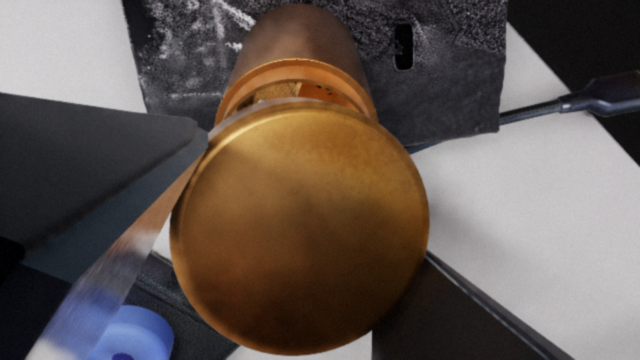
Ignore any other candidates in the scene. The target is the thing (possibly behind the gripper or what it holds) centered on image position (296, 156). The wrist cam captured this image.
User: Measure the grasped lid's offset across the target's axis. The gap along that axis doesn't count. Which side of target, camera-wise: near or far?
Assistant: Near.

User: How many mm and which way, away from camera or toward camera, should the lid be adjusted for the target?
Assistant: 3.8 mm away from the camera.

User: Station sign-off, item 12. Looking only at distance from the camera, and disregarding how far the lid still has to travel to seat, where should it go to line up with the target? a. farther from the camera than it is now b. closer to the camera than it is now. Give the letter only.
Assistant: a

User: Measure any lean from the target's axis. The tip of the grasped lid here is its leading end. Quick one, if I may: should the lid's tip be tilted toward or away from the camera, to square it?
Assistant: Toward

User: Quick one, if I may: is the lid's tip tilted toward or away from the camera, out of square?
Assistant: Away

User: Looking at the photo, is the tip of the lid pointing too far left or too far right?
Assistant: It's pointing too far left.

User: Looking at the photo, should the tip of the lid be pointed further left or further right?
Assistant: It should be pointed further right.

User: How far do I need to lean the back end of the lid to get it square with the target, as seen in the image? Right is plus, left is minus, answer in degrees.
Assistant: -9.8°
